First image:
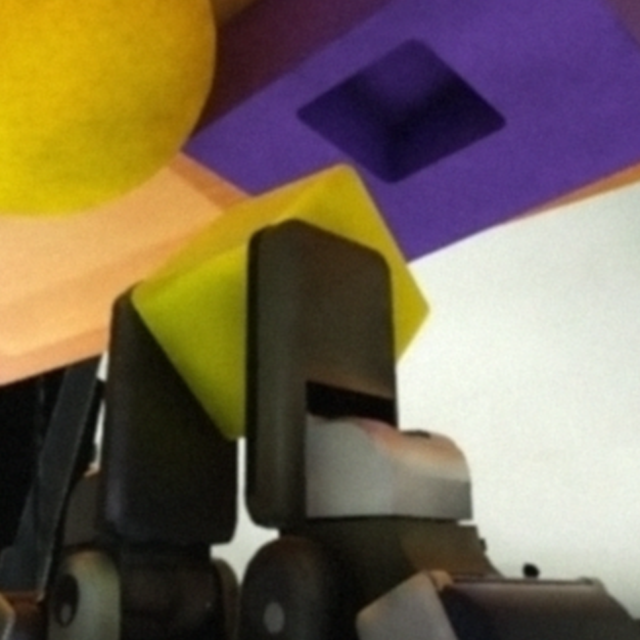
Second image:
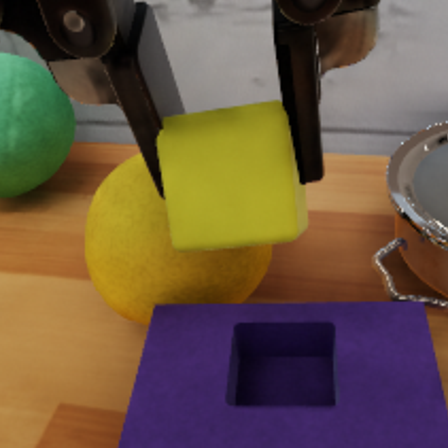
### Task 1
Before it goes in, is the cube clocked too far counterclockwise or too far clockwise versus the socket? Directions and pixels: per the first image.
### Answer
clockwise

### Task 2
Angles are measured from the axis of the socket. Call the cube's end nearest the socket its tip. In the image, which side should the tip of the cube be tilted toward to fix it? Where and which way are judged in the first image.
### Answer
Left

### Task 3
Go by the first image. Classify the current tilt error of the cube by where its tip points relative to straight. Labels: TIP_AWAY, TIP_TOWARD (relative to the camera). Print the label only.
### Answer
TIP_AWAY

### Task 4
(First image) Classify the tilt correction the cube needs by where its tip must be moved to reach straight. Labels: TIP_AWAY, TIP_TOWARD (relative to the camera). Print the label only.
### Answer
TIP_TOWARD

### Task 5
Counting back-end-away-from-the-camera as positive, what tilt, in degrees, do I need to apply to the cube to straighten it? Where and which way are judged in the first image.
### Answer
23 degrees

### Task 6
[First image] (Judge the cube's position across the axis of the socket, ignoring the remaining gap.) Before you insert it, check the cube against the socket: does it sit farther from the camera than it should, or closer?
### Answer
Closer

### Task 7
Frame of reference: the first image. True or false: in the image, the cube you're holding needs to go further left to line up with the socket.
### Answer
False

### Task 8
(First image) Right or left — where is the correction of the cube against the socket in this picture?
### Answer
Right

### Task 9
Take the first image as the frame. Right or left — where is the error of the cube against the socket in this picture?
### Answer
Left
